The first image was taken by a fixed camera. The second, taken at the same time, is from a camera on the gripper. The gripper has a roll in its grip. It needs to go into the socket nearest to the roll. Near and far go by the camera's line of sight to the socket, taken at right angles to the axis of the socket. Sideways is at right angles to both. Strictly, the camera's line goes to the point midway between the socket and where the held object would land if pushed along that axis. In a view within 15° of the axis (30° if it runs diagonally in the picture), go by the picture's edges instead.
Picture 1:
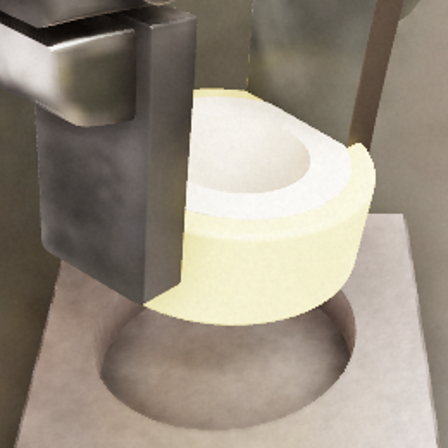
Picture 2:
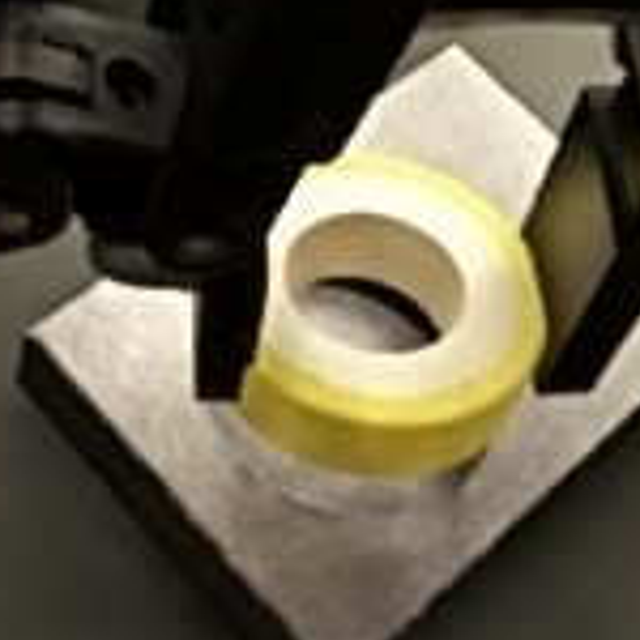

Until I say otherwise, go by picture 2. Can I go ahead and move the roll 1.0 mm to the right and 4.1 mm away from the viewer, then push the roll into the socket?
Not yet. Swing the roll's rear end 8.4° to the right, pivoting on its lower end. Then make that move, and slide it straight in.
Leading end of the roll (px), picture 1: (223, 241)
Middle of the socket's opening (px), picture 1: (225, 329)
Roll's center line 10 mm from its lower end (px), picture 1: (230, 189)
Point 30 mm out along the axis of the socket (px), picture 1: (220, 187)
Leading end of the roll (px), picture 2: (358, 343)
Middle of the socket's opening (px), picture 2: (345, 377)
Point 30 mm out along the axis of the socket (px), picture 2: (414, 273)
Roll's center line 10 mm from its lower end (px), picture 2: (371, 302)
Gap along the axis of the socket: 16.0 mm
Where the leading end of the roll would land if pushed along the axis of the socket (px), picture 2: (325, 394)
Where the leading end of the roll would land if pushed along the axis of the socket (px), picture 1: (225, 311)
